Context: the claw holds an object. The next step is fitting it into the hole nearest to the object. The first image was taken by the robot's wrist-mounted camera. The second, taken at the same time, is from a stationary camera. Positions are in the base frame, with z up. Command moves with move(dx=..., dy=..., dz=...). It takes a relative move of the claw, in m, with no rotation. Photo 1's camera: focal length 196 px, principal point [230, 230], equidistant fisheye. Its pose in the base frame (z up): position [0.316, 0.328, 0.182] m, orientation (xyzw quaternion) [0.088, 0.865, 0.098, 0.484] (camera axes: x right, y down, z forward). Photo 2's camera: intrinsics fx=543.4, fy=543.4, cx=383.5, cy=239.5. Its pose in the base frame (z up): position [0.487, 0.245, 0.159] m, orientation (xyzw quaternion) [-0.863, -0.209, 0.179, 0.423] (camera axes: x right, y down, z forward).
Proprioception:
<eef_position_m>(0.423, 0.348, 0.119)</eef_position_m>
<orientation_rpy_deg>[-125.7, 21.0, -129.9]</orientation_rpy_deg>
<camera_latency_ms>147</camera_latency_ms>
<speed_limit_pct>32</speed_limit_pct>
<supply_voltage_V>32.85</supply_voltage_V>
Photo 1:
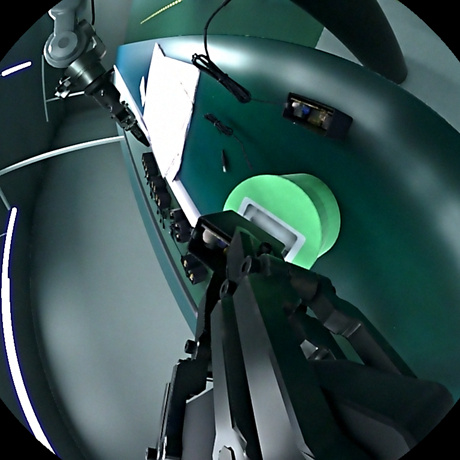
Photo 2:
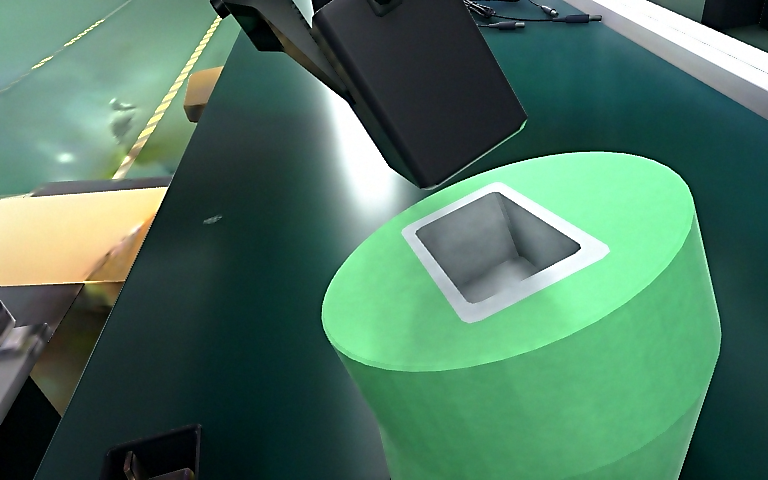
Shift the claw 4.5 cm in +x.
move(dx=0.045, dy=0.000, dz=0.000)
